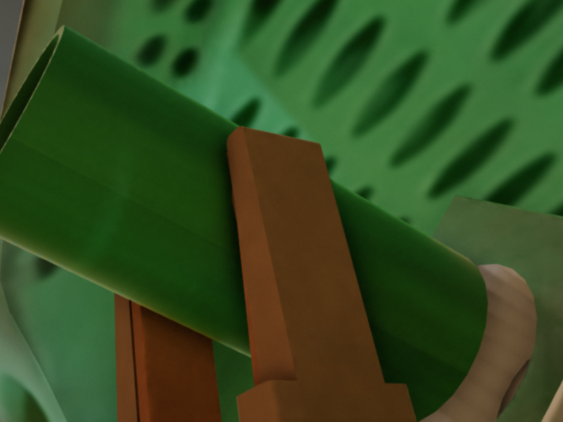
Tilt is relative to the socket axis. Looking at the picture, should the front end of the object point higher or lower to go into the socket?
lower
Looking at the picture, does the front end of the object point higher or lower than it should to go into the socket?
higher
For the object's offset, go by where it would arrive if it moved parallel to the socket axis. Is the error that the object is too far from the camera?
Yes
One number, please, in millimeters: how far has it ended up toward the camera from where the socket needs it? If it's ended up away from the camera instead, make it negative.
-4.2 mm
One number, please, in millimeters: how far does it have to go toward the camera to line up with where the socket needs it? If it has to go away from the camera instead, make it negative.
+4.2 mm
